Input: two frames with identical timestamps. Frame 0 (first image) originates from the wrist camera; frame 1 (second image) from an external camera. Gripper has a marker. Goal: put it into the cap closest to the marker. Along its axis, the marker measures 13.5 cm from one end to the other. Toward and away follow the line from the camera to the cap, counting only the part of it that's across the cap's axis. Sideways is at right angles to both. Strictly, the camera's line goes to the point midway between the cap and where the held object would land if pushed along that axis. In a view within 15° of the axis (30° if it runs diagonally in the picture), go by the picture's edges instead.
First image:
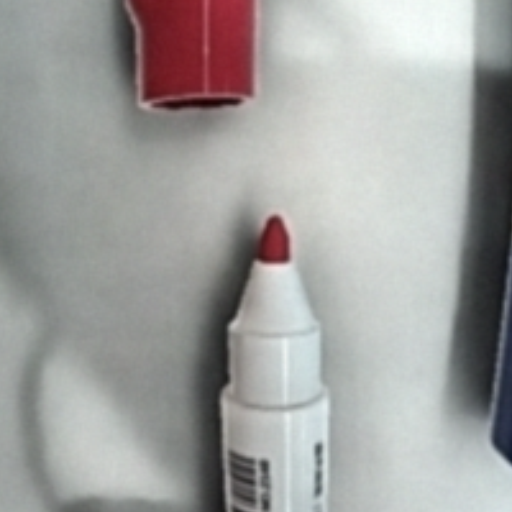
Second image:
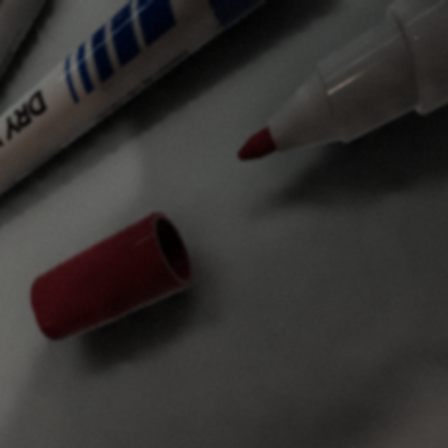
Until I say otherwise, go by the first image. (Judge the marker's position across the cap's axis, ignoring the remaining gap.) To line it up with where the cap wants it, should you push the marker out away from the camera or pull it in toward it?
Push out

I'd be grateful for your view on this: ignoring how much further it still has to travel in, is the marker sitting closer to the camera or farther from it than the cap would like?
closer

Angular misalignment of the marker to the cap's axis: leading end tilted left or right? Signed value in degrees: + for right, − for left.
1.8

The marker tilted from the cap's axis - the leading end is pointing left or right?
Right

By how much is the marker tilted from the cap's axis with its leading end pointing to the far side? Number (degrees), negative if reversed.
1.9

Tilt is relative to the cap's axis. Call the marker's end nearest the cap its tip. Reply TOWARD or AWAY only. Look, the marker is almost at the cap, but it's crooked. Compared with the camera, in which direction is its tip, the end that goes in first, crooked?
AWAY

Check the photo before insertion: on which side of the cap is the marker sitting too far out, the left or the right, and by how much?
The right, 9.6 mm

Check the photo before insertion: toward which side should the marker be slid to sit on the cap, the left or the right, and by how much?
The left, 9.6 mm

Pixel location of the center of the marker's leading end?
(275, 215)

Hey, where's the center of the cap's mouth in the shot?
(197, 102)

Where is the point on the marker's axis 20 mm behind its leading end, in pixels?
(274, 365)

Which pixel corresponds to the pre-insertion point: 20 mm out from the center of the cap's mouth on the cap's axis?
(201, 254)

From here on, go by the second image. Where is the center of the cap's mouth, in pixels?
(173, 248)

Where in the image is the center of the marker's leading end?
(238, 157)

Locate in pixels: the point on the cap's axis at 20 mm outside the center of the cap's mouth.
(286, 194)

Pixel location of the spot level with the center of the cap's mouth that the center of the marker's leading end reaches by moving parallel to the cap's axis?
(160, 201)

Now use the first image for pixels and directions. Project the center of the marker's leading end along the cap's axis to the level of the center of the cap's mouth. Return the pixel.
(274, 97)

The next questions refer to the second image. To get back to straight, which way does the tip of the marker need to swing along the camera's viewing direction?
Toward the camera
